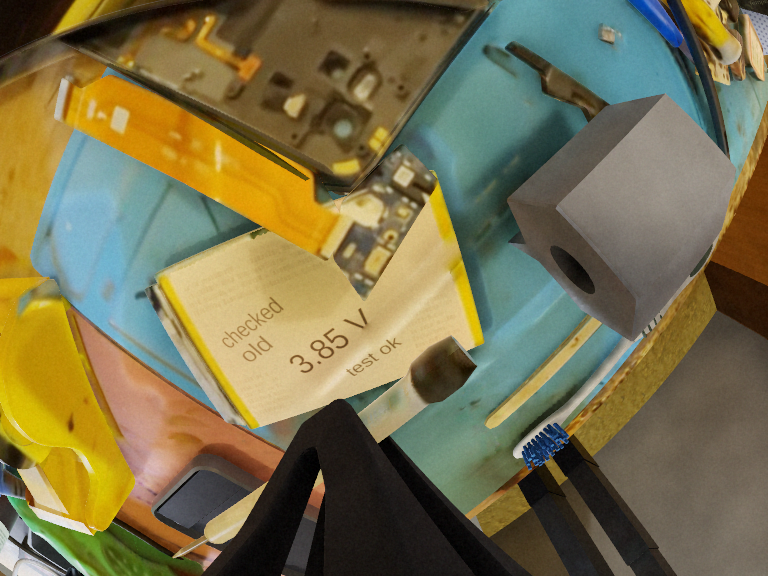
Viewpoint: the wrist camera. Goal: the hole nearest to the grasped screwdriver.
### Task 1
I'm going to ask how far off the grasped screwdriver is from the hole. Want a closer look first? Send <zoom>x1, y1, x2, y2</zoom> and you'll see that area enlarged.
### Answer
<zoom>240, 80, 640, 480</zoom>
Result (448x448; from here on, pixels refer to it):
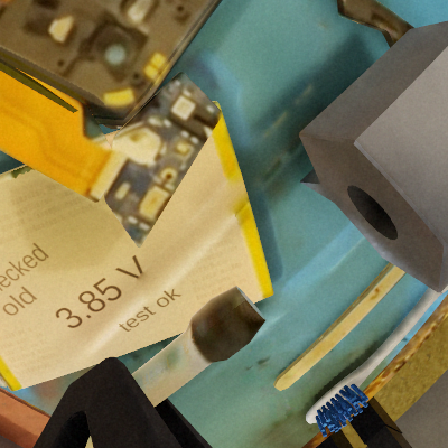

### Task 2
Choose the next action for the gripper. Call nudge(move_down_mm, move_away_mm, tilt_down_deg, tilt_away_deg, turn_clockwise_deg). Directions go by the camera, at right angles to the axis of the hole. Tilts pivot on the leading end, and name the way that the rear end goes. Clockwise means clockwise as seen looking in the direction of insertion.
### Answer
nudge(3.3, 6.3, 0, 1, 0)

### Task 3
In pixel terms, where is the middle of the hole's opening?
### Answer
(372, 212)

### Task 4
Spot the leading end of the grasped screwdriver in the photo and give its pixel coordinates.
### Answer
(251, 302)

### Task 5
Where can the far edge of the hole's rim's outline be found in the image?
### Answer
(365, 219)

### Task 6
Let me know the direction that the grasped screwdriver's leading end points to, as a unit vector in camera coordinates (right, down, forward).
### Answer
[0.73, -0.67, -0.12]

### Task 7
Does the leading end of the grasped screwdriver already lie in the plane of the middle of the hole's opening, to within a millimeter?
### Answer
No

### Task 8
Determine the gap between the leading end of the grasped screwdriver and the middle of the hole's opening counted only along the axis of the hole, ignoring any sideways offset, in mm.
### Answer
31.4 mm

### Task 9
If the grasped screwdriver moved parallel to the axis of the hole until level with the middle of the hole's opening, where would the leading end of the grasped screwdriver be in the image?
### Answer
(367, 194)

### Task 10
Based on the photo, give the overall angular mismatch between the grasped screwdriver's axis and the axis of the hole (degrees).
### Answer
1°
